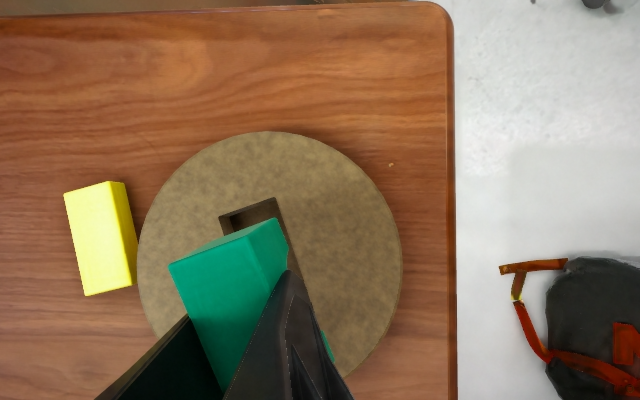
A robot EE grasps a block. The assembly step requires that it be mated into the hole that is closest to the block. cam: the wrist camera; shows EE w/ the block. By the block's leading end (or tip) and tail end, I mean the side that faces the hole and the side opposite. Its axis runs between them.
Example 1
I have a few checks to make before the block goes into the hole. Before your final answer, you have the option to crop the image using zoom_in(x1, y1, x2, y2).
zoom_in(100, 50, 450, 400)
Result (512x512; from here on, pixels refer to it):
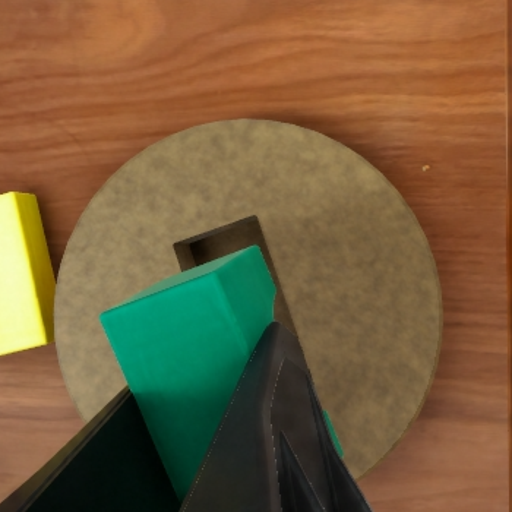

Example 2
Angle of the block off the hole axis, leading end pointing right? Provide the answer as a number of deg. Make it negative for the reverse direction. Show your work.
Leading end at (252,366)
20 mm back along its center line: (226,403)
If it were straight, that would be at (235,387)
The difference has a component of 9.5 px left
At about 4.36 px/mm, that's 9.5 / 4.36 = 2.2 mm
Its tail end leans asin(2.2 / 20) = 6° that way, so its leading end points right
=> 6

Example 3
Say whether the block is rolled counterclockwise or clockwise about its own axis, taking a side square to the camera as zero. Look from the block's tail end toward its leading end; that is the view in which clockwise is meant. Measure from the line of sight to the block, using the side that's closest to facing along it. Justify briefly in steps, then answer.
Across its leading end, its midline runs from (209,261) to (295,467)
Square to the camera, that would run from (162,298) to (345,435)
So it's rolled about 33° clockwise
=> Clockwise

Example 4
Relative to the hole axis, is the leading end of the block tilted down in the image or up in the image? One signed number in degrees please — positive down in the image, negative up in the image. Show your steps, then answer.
Leading end at (252,366)
20 mm back along its center line: (226,403)
If it were straight, that would be at (235,387)
The difference has a component of 17.0 px down in the image
At about 4.48 px/mm, that's 17.0 / 4.48 = 3.8 mm
Its tail end leans asin(3.8 / 20) = 11° that way, so its leading end points up in the image
=> -11

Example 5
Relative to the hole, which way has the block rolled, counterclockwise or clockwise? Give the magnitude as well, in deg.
Counterclockwise, 1 degree

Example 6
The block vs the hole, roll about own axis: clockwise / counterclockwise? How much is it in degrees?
Counterclockwise, 1 degree

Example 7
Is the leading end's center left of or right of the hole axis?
Right

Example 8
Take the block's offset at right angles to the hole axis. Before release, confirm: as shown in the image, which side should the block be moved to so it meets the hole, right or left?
Left

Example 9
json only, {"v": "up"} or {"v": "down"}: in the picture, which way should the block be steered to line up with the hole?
{"v": "up"}

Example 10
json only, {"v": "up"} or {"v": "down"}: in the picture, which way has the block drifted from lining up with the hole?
{"v": "down"}

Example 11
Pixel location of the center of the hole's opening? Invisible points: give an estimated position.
(242,314)

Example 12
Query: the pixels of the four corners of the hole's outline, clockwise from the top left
(172,243), (256,213), (315,387), (228,416)

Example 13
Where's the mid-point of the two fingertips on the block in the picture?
(219,349)

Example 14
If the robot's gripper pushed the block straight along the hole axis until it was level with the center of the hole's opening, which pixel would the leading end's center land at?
(277,338)
